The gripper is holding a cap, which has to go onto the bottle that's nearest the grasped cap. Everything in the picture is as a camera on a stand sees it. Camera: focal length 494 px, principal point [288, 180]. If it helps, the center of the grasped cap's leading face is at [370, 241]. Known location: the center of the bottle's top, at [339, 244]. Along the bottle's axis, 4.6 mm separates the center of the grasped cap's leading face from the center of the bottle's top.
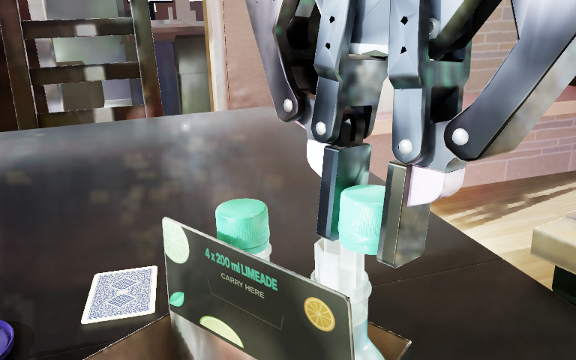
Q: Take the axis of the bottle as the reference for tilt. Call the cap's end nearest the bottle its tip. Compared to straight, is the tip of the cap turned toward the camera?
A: Yes

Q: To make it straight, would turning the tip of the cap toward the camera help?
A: No

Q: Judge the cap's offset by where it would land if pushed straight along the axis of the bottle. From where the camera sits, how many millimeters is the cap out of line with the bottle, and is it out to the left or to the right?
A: 12.2 mm, to the right

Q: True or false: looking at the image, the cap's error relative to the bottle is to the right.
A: True

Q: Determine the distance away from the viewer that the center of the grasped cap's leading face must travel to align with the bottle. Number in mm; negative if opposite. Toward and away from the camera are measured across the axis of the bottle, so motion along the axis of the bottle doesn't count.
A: 5.3

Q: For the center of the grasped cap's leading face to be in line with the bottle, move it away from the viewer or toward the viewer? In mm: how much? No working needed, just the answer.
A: Away, 5.3 mm

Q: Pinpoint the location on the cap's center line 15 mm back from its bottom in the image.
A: [372, 205]

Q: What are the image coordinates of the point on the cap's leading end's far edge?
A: [369, 229]

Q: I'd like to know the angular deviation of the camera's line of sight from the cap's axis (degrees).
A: 66 deg

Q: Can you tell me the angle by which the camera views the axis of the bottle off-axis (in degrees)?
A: 63 deg

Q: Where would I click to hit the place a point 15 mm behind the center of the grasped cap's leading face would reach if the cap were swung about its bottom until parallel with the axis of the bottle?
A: [371, 205]

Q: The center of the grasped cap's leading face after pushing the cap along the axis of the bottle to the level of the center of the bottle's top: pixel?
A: [370, 251]

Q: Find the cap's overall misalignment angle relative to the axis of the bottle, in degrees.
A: 4 deg
